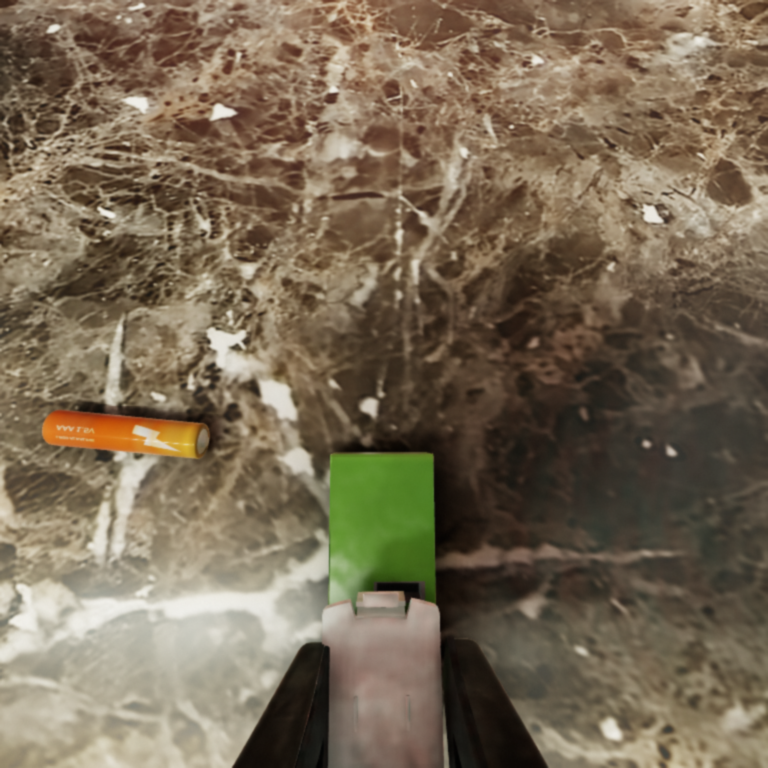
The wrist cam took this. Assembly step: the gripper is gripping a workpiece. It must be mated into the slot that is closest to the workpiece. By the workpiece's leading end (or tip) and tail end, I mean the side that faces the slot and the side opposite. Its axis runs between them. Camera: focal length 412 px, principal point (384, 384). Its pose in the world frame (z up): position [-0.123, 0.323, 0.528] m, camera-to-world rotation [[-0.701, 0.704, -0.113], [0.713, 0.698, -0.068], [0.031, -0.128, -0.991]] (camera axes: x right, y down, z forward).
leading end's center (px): (380, 594)
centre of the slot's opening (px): (399, 592)
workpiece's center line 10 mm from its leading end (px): (380, 611)
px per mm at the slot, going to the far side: 4.1
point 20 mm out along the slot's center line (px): (405, 627)
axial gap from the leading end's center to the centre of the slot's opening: 11.0 mm
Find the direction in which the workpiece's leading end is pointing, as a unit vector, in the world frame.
[-0.01, 0.02, -1.00]
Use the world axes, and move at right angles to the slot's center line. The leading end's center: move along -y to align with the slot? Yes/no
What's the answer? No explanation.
no
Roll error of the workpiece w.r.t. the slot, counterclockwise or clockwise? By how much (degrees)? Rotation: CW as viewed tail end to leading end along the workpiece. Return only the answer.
counterclockwise, 1°
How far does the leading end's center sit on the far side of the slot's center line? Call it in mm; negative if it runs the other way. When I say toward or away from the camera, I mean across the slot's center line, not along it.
-4.0
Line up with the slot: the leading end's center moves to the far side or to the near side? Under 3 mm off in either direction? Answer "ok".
far side
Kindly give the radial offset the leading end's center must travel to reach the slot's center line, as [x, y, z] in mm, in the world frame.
[-1.1, 6.0, 0.0]
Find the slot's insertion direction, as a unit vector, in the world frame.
[0.00, 0.00, -1.00]
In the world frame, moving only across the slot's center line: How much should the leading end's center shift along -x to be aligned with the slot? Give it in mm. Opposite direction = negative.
+1.1
